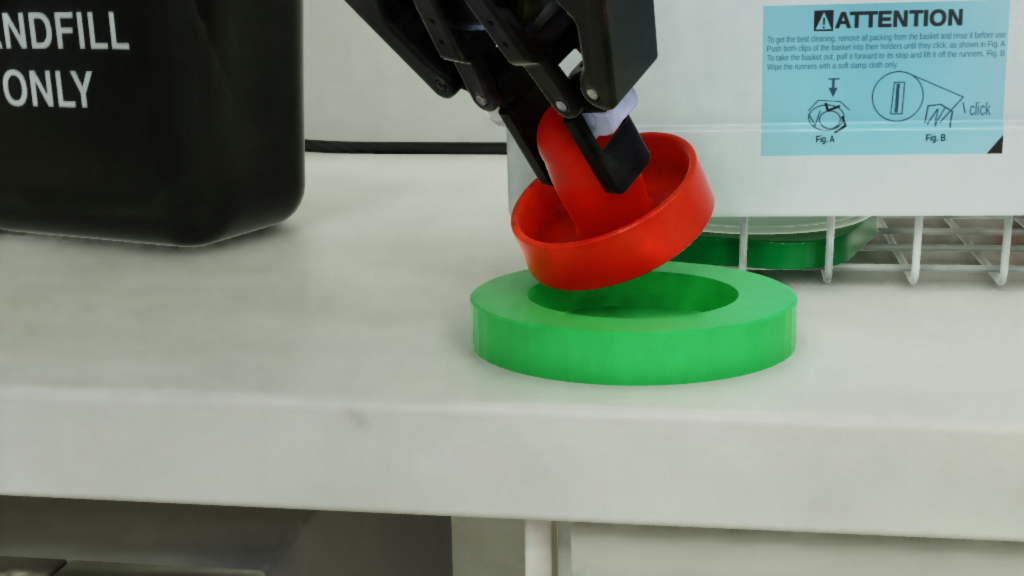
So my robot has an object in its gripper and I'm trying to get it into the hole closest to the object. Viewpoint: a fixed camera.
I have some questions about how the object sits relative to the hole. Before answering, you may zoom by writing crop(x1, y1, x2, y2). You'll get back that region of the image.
crop(450, 70, 870, 490)
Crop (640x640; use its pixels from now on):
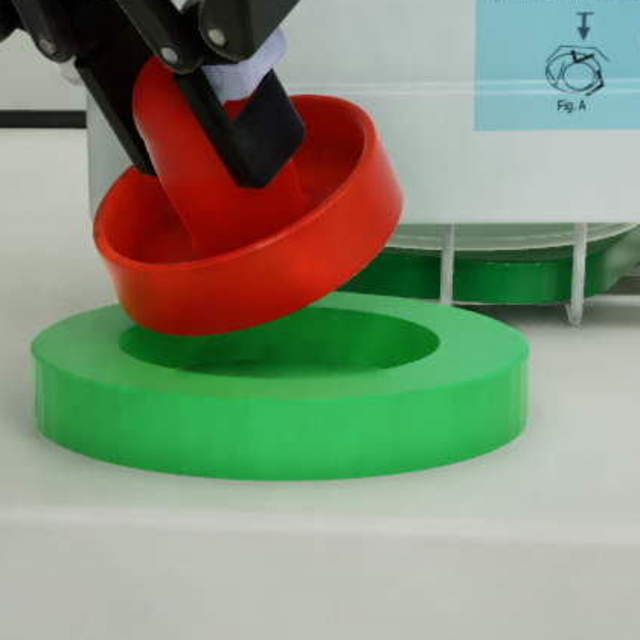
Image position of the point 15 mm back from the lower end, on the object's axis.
(238, 196)
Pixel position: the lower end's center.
(260, 245)
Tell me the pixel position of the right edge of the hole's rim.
(439, 339)
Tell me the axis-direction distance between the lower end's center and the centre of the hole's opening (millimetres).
19.9
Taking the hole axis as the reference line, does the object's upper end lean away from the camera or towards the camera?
Towards
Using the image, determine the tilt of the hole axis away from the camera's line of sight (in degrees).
77
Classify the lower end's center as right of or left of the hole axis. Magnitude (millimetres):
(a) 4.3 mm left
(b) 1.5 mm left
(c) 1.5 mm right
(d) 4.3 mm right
a
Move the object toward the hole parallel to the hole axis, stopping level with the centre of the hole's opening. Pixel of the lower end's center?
(260, 324)
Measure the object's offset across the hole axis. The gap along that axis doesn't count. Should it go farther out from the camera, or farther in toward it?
Farther in toward the camera, 16.2 mm.
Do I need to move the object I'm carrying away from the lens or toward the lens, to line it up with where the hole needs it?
I need to move it toward the lens.
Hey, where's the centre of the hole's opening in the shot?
(277, 339)
